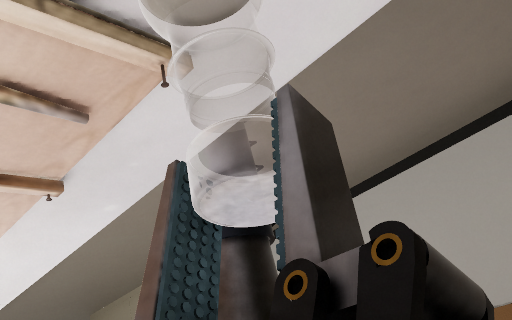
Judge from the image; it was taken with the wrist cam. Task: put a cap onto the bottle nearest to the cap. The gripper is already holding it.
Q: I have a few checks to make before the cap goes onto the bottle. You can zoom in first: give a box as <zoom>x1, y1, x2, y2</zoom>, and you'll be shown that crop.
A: <zoom>160, 40, 360, 240</zoom>
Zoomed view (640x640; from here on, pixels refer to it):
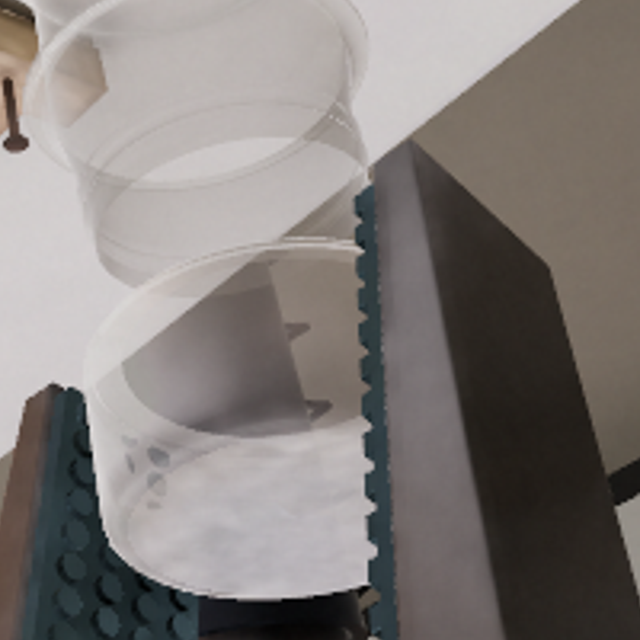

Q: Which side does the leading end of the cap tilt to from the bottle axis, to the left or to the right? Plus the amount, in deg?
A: right, 6.1 degrees

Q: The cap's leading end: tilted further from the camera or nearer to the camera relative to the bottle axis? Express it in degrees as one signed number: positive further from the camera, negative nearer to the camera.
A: 8.1

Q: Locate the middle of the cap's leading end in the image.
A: (279, 355)

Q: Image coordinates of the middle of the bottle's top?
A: (229, 201)

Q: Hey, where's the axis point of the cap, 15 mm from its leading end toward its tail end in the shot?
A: (295, 475)

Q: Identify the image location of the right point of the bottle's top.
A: (371, 164)

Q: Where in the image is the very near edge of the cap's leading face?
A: (251, 235)

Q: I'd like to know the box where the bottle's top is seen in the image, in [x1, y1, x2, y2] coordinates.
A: [86, 110, 369, 279]

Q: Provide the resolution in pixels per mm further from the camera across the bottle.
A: 4.7

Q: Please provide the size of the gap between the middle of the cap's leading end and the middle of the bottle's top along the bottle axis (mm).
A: 21 mm

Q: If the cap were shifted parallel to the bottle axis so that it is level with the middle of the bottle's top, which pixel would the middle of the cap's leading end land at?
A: (237, 197)
